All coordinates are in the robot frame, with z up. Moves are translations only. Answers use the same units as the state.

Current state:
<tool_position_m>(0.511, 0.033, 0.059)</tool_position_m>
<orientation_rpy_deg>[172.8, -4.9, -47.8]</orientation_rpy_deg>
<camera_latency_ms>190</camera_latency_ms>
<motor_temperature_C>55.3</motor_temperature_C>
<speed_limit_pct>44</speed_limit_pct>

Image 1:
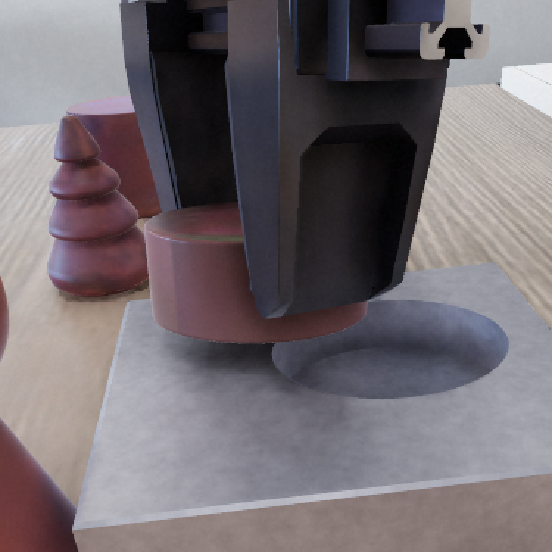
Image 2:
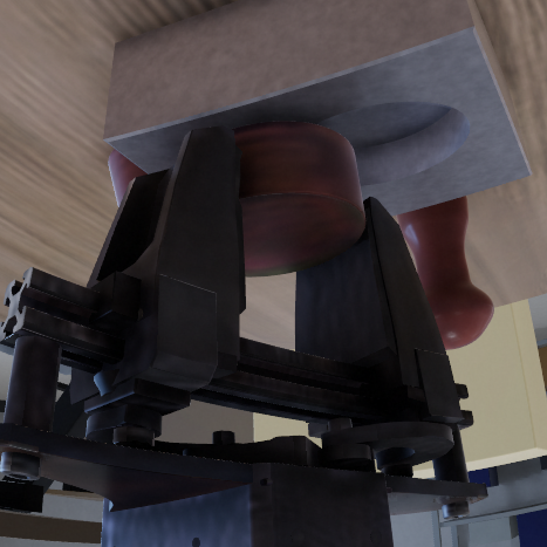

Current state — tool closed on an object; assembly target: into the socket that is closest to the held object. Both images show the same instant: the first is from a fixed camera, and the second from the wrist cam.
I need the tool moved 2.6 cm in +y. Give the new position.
(0.511, 0.059, 0.059)
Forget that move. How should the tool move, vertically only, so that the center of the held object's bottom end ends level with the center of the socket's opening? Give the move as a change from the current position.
(0.000, 0.000, -0.004)
